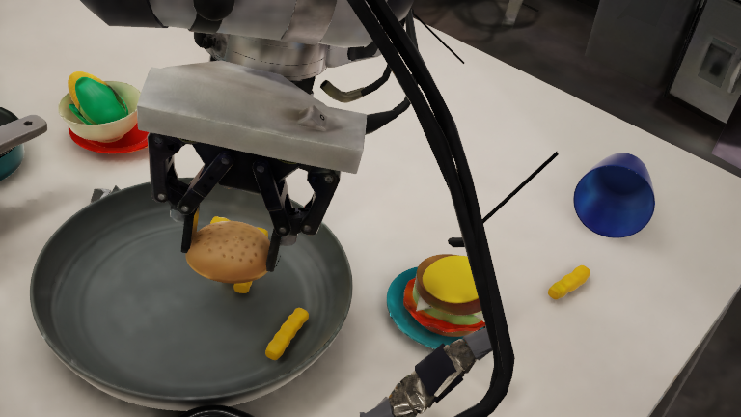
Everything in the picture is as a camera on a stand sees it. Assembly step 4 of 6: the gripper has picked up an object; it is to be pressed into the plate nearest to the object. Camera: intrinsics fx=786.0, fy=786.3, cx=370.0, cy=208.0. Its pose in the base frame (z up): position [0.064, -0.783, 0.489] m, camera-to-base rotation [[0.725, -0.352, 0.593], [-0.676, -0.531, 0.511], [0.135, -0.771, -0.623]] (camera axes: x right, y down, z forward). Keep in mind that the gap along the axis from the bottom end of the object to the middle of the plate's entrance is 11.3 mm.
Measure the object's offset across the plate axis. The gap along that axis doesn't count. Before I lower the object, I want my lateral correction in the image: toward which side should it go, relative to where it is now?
The left.
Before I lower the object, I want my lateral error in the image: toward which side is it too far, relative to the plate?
The right.
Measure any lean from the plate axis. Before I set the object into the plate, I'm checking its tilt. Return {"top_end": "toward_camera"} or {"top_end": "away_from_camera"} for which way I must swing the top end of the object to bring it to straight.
{"top_end": "toward_camera"}
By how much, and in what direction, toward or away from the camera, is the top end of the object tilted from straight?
6° away from the camera
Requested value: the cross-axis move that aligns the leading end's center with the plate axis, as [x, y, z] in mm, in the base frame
[-22.5, 10.5, 0.0]
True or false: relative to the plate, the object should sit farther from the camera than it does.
False
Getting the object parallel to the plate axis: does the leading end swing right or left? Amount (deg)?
right, 6°
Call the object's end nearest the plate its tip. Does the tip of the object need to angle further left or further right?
Further right
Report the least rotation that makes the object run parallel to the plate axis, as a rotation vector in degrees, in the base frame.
[2, -8, 0]
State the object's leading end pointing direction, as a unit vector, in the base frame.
[-0.14, -0.03, -0.99]
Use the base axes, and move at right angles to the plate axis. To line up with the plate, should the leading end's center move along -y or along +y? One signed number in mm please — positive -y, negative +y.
-10.5
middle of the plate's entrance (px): (198, 271)
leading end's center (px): (229, 257)
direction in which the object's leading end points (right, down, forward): [-0.22, 0.83, 0.52]
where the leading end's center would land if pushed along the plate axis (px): (229, 267)
